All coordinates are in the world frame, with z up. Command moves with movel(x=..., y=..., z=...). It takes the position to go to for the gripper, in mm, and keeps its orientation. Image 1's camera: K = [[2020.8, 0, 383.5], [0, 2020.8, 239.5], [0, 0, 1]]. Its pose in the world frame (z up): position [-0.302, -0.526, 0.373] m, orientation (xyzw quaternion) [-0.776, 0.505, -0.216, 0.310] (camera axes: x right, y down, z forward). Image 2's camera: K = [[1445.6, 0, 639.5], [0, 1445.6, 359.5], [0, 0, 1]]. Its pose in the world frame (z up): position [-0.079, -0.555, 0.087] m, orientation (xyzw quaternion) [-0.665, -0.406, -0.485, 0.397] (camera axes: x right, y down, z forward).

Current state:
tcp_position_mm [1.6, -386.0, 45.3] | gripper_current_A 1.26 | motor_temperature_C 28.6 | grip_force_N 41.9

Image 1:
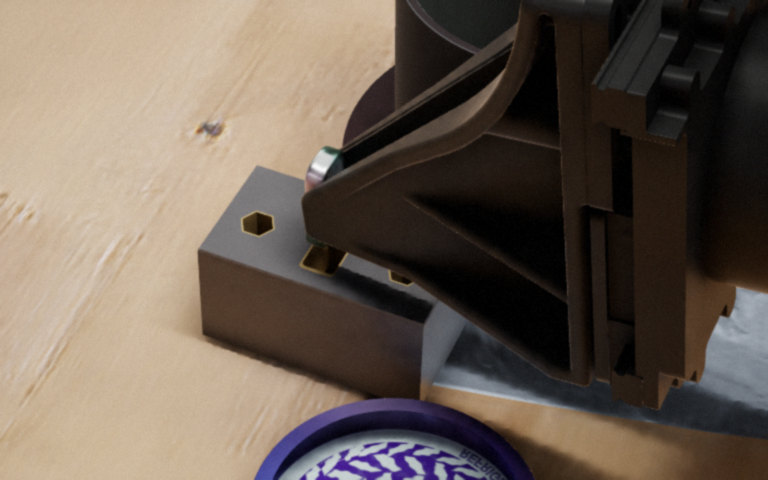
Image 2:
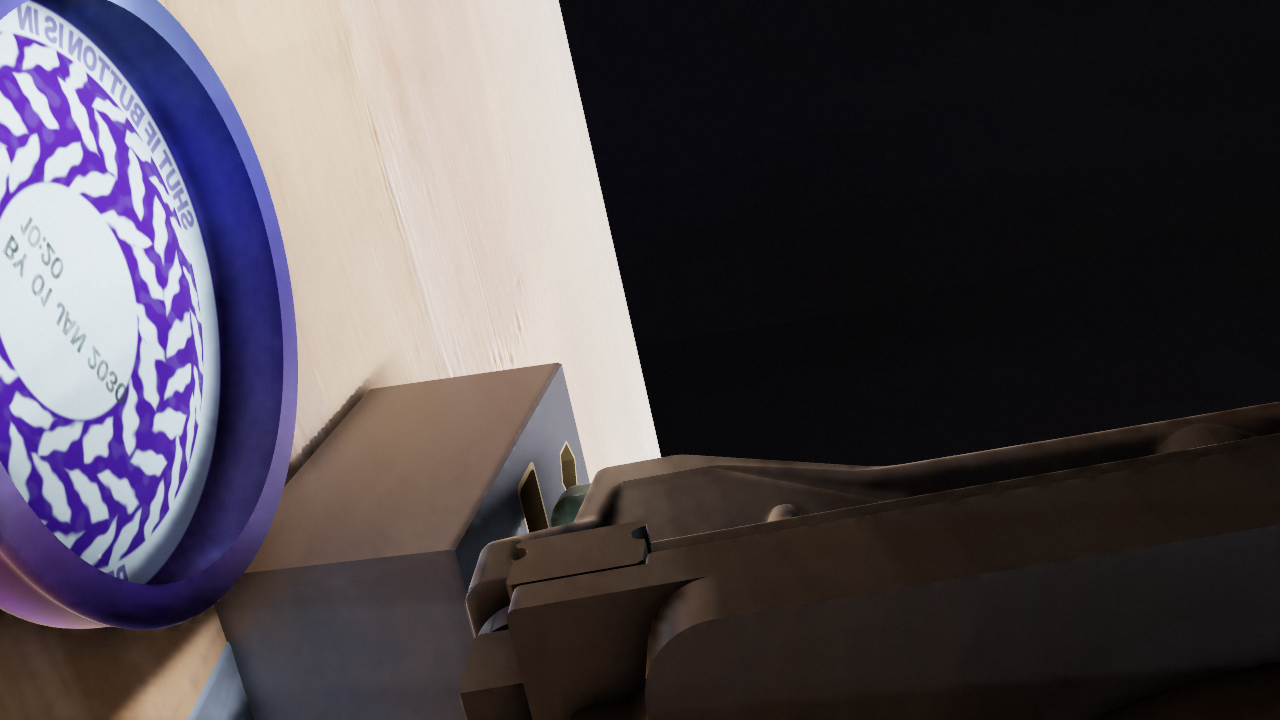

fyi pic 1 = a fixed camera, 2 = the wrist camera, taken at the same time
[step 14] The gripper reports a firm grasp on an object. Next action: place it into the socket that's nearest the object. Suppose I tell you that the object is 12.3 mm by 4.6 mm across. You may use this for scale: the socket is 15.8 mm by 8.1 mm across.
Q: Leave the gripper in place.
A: movel(x=1.6, y=-386.0, z=45.3)
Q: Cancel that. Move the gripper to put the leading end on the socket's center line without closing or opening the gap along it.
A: movel(x=-0.1, y=-388.2, z=45.3)
